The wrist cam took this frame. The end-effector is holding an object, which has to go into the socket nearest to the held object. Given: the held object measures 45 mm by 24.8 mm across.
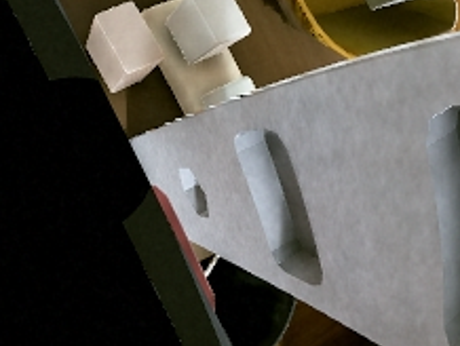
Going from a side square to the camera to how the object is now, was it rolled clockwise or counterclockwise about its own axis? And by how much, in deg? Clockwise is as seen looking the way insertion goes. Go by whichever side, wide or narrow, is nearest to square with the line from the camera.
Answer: 14° clockwise

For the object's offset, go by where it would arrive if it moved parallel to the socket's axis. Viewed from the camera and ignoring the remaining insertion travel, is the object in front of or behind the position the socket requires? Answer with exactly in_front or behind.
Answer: behind

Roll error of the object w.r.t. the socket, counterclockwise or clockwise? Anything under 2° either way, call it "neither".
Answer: counterclockwise

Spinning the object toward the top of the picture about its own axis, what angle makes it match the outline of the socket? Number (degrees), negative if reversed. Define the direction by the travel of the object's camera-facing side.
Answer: -5

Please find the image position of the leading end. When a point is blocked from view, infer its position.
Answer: [185, 244]

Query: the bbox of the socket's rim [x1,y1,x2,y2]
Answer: [234, 128, 321, 285]

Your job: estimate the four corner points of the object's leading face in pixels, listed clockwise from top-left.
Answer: [149, 186], [165, 183], [222, 308], [200, 292]

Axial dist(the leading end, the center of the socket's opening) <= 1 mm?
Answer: no

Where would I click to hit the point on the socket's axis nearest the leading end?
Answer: [198, 250]

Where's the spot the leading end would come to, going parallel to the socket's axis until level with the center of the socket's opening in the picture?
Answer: [260, 206]
